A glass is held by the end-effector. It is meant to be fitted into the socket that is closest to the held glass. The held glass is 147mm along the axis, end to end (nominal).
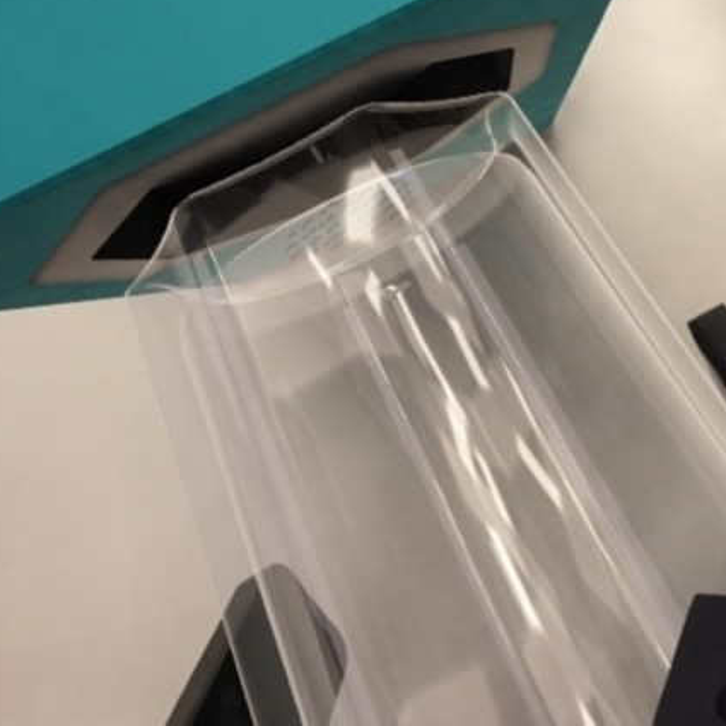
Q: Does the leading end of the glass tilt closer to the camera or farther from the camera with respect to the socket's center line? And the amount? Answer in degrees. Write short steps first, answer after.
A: If it were straight, the glass would be seen about 82° from end-on
It's seen about 71° from end-on
Its back end leans 82 - 71 = 11° closer to the camera, so its leading end points farther from the camera
Answer: 11 degrees farther
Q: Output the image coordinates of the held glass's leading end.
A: [343, 207]
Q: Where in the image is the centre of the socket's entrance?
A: [329, 162]
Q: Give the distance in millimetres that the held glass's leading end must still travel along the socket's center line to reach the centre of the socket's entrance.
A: 7.9 mm
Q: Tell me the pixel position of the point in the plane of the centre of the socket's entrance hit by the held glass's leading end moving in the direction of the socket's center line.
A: [323, 166]
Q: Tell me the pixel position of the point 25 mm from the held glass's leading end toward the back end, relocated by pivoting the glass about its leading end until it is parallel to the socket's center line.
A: [411, 339]
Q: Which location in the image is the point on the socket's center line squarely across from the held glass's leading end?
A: [350, 203]
